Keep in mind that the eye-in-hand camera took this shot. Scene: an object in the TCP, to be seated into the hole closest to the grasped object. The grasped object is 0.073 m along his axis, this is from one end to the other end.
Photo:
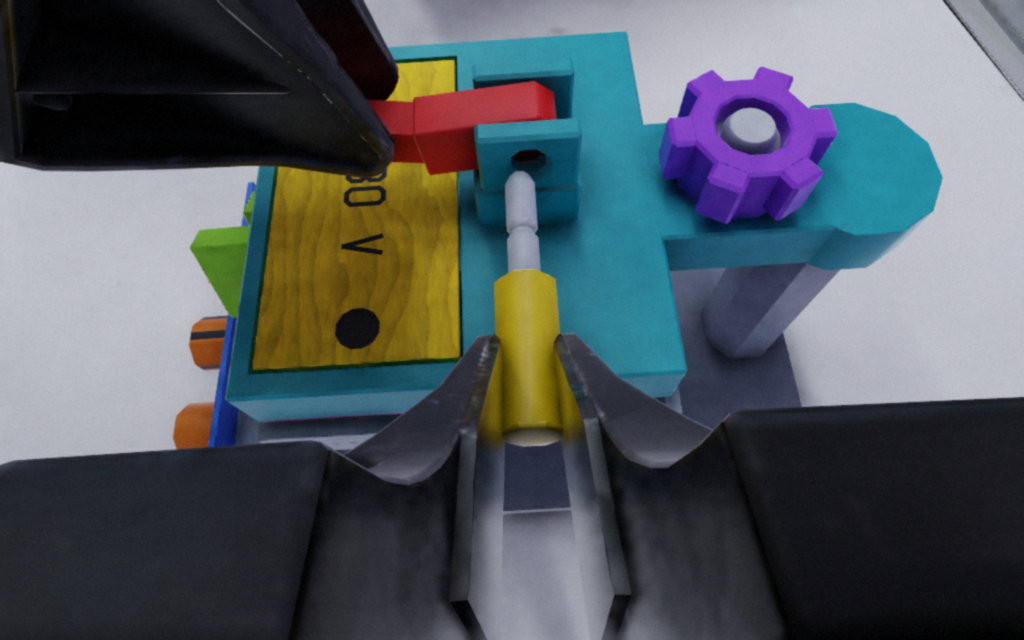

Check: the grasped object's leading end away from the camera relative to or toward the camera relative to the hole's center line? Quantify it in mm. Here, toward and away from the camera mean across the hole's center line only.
Away, 0.4 mm

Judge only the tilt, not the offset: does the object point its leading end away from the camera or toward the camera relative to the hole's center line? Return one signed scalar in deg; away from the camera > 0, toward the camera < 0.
3

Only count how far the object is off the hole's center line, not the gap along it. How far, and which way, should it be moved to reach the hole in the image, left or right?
2.9 mm right

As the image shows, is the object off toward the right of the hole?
No

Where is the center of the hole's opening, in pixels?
(529,164)

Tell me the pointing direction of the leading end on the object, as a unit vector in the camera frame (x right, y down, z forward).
[-0.04, -0.89, 0.45]

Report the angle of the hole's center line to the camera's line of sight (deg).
52°

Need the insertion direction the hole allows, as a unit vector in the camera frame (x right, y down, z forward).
[-0.04, -0.91, 0.41]

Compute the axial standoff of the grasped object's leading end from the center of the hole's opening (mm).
3.5 mm

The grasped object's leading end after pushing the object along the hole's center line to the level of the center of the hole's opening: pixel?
(518,166)
